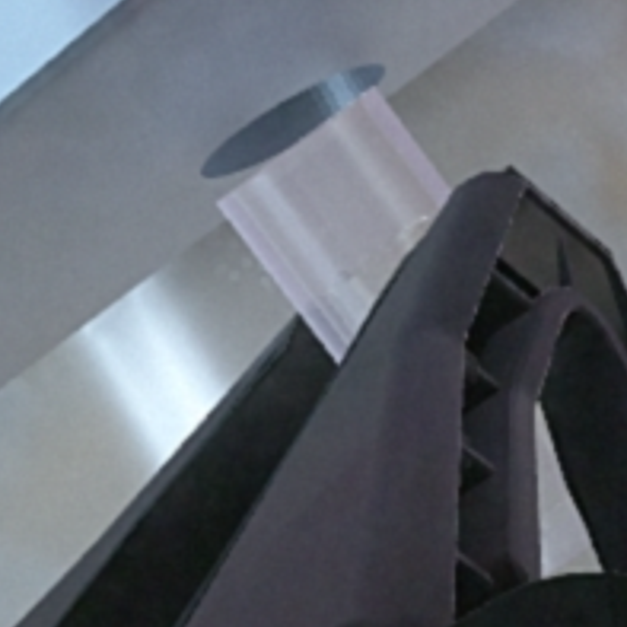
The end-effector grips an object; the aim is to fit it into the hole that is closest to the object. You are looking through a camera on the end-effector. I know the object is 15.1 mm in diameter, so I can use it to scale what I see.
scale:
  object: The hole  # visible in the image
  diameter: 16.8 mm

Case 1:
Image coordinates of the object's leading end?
(295, 143)
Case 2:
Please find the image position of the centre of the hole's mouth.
(294, 121)
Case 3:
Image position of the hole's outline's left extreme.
(201, 175)
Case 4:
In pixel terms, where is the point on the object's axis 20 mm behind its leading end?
(449, 352)
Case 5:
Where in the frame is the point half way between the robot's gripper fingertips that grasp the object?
(454, 299)
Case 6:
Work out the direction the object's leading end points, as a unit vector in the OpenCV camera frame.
[-0.60, -0.80, 0.03]
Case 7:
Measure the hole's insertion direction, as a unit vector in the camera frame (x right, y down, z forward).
[-0.51, -0.82, 0.25]
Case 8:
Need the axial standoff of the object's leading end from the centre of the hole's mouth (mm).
2.4
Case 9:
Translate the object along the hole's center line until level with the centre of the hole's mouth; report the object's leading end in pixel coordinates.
(280, 117)
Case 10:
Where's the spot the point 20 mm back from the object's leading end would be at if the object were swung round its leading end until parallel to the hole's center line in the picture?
(426, 370)
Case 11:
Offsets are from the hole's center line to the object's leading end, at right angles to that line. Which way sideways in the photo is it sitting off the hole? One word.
left
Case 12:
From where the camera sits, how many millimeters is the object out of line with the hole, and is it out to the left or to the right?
0.8 mm, to the left
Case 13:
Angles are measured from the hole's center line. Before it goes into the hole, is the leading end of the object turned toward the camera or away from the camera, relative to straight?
toward
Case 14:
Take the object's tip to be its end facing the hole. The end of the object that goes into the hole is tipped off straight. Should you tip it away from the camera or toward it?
away
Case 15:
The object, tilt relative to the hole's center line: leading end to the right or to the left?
left
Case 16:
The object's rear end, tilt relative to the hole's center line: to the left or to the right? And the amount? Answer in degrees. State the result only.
6.3° right
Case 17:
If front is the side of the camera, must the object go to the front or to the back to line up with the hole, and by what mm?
To the back, 3.8 mm.
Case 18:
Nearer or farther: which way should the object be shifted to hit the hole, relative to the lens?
Farther
